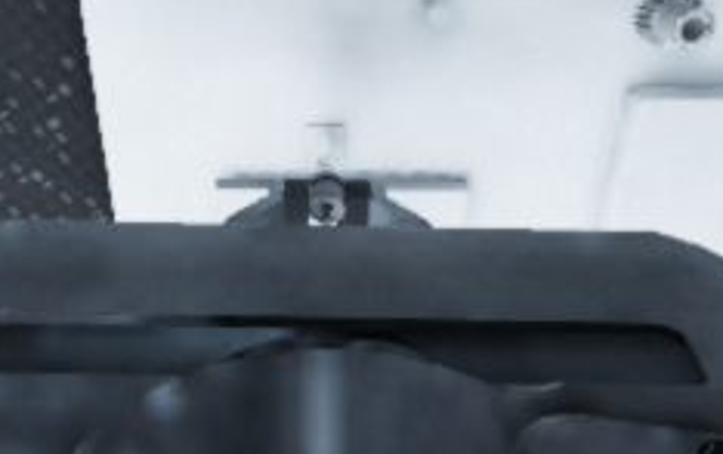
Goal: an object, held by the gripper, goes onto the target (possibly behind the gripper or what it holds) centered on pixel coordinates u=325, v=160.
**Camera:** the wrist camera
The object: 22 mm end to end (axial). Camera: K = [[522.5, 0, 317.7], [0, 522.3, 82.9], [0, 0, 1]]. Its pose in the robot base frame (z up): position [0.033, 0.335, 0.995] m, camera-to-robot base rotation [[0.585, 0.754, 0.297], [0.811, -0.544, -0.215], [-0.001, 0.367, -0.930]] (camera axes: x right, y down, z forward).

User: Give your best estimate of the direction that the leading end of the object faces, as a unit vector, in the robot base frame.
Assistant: [-0.04, 0.05, -1.00]

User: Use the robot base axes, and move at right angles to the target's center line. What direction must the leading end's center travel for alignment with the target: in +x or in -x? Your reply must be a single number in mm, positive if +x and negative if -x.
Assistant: -0.2

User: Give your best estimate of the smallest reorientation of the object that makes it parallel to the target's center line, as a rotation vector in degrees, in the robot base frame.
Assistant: [-3, -2, 0]

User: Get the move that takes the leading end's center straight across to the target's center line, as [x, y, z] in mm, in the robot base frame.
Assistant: [-0.2, -0.2, 0.0]

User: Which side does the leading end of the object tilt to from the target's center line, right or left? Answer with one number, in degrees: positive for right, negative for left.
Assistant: 1

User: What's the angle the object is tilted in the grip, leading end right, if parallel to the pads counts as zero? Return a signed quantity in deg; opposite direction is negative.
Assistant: 0
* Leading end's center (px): (326, 185)
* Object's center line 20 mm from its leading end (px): (326, 219)
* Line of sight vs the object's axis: 36 degrees
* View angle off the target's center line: 30 degrees
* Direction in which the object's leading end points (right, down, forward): [0.02, -0.43, 0.90]

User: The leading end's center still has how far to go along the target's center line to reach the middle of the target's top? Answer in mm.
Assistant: Can't tell exactly from this far: probably 12 to 35 mm. A closer look would help.
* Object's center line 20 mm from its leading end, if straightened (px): (327, 216)
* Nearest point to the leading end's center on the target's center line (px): (326, 185)
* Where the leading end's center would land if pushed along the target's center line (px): (326, 160)
